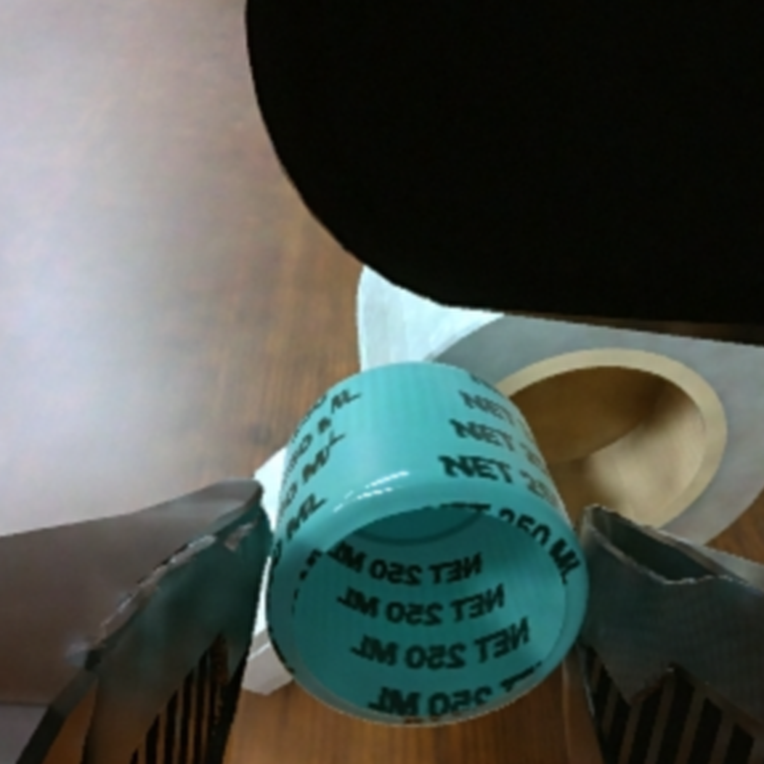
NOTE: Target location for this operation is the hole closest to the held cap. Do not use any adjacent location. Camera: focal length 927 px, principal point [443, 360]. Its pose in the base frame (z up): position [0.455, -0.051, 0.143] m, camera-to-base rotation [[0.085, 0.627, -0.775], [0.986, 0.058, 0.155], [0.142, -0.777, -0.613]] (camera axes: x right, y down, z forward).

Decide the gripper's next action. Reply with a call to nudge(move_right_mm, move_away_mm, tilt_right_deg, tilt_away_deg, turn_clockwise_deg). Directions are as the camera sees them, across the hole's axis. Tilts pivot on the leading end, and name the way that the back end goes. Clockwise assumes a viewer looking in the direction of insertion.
nudge(22.4, 11.0, -2, 12, 0)

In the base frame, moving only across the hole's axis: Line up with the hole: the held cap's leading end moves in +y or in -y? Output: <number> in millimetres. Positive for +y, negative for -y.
24.8

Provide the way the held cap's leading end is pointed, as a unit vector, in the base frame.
[-0.98, 0.01, -0.20]

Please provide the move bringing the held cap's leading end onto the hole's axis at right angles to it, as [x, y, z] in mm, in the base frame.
[-0.7, 24.8, -3.0]

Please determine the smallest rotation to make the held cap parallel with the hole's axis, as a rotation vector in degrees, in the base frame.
[0, 12, 2]
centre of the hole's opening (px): [583, 463]
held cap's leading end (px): [409, 463]
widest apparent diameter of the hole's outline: 253 px
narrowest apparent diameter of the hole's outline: 170 px
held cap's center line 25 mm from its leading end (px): [428, 596]
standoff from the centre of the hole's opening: 3.9 mm
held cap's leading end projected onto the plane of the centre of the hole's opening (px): [407, 442]
